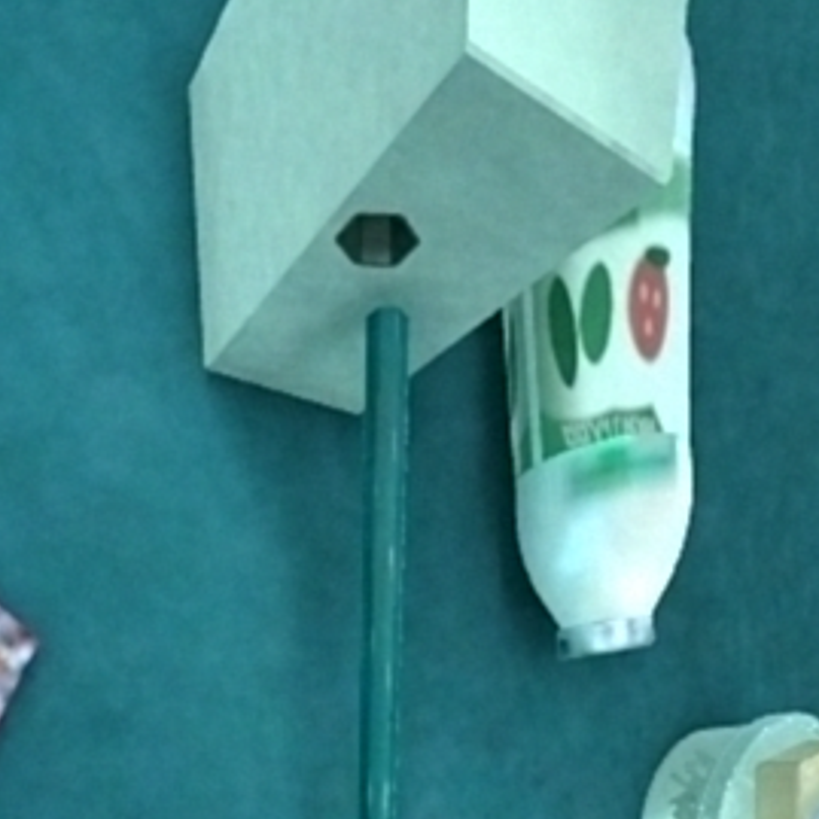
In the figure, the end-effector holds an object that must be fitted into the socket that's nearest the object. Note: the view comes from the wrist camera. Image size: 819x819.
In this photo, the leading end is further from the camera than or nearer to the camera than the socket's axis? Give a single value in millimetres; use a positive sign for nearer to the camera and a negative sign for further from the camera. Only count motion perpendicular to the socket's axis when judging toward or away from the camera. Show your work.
Leading end at [387, 315], socket at [377, 241]
Gap along the axis ≈ 3.4 mm
Pushed straight in, it lands at [387, 290]
Its miss has a component of 49.6 px further from the camera
Scale that way ≈ 4.26 px/mm
Offset = 49.6 / 4.26 = 11.6 mm
Answer: -11.6
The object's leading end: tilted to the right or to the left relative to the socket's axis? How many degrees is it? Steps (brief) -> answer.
Leading end at [387, 315]
50 mm back along its center line: [380, 644]
If it were straight, that would be at [386, 643]
The difference has a component of 6.3 px to the left
At about 5.36 px/mm, that's 6.3 / 5.36 = 1.2 mm
Its back end leans asin(1.2 / 50) = 1° that way, so its leading end points to the right
Answer: right, 1 deg
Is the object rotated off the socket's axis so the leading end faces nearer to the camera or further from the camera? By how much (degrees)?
nearer, 2 deg
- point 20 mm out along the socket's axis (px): [377, 399]
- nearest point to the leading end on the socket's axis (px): [377, 268]
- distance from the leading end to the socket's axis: 11.8 mm
